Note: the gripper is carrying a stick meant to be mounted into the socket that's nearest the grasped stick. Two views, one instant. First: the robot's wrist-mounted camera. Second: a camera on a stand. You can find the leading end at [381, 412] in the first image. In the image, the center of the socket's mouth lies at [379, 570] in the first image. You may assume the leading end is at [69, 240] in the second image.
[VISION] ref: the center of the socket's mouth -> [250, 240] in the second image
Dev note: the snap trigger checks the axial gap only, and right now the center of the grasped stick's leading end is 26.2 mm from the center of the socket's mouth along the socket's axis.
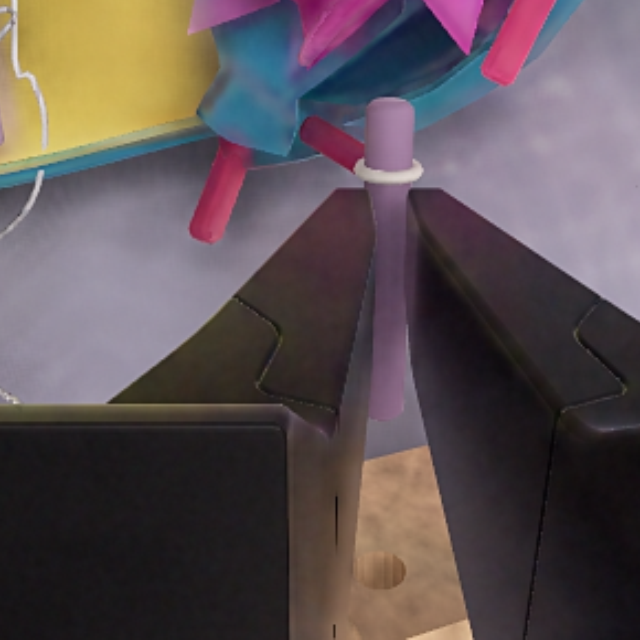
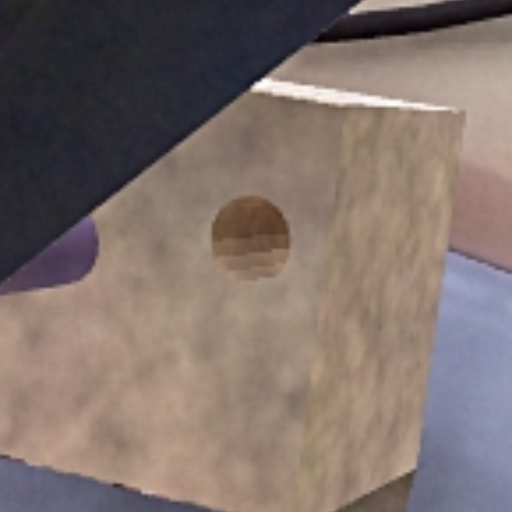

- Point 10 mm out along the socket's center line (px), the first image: [380, 509]
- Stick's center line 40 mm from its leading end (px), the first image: [390, 101]
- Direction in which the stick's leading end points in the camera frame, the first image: [0.00, 0.96, 0.29]
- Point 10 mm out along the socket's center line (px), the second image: [186, 247]
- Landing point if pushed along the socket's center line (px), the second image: [260, 222]
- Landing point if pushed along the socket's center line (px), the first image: [379, 579]
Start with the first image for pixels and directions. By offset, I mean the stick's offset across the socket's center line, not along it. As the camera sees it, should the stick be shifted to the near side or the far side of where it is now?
the far side
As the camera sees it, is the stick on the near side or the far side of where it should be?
the near side
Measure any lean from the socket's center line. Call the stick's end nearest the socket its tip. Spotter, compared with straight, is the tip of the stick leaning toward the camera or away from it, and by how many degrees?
Toward the camera, 2°
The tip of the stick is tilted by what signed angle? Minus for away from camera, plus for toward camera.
+2°
